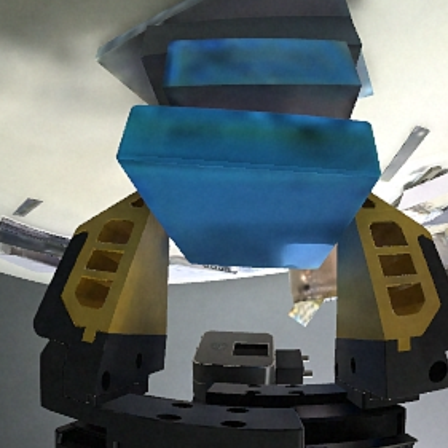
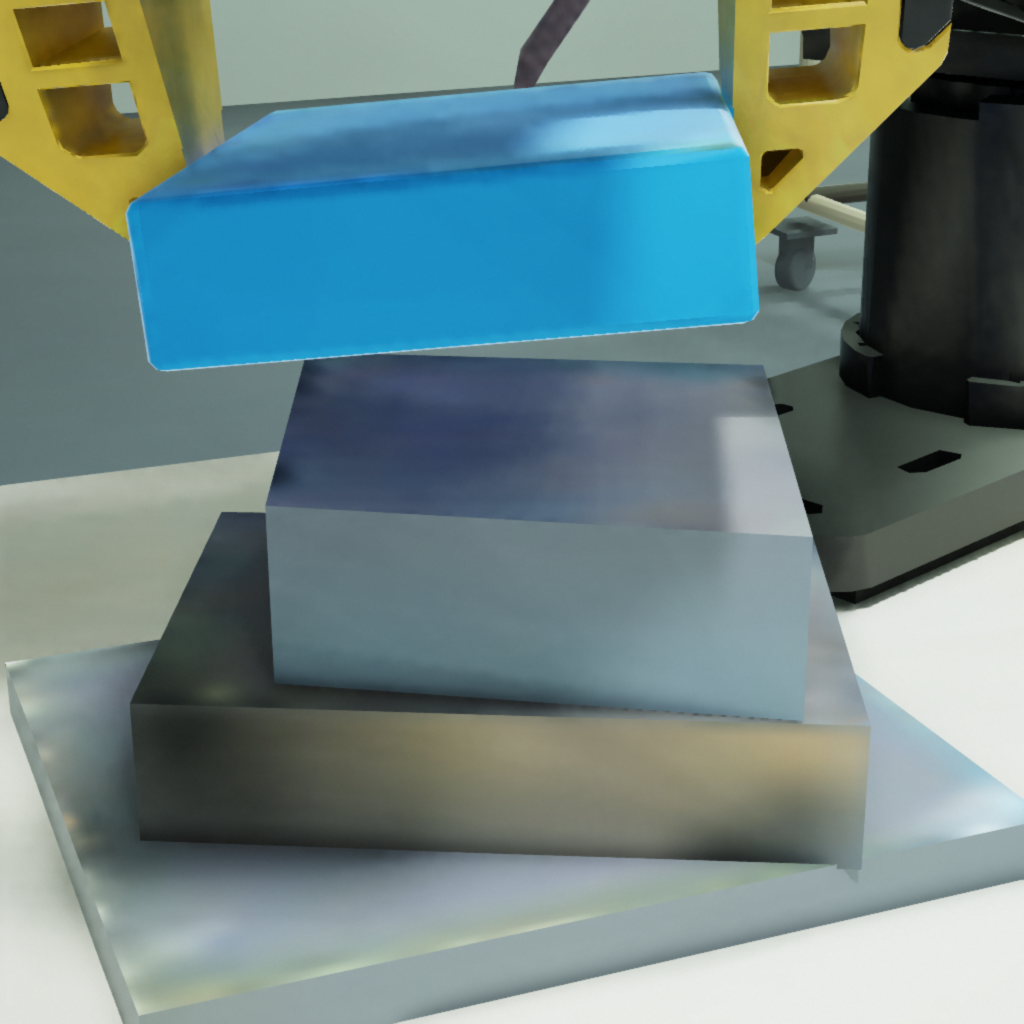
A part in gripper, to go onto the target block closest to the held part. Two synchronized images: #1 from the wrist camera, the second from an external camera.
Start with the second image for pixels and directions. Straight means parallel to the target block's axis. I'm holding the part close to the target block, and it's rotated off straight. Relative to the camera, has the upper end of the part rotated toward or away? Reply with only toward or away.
away
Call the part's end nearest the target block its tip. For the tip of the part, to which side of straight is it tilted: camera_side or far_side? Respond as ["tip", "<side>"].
["tip", "camera_side"]
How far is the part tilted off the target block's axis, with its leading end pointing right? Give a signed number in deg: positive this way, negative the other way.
+5
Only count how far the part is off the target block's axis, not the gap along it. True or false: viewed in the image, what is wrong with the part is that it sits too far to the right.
False
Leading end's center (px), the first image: (253, 189)
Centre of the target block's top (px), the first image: (265, 140)
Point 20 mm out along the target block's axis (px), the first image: (269, 183)
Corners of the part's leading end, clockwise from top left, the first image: (132, 104), (375, 109), (318, 235), (189, 230)
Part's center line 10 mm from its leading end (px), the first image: (252, 213)
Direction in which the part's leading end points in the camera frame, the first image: [0.05, -0.84, 0.54]
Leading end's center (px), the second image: (475, 270)
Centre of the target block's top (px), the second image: (527, 431)
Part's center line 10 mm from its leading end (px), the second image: (467, 194)
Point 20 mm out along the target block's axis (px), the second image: (527, 286)
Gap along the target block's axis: 2.22 cm
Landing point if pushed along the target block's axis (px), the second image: (477, 432)
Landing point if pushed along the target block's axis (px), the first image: (250, 141)
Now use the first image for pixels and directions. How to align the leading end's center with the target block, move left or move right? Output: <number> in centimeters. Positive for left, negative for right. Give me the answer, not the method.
-0.67
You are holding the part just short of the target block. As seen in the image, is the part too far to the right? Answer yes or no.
No
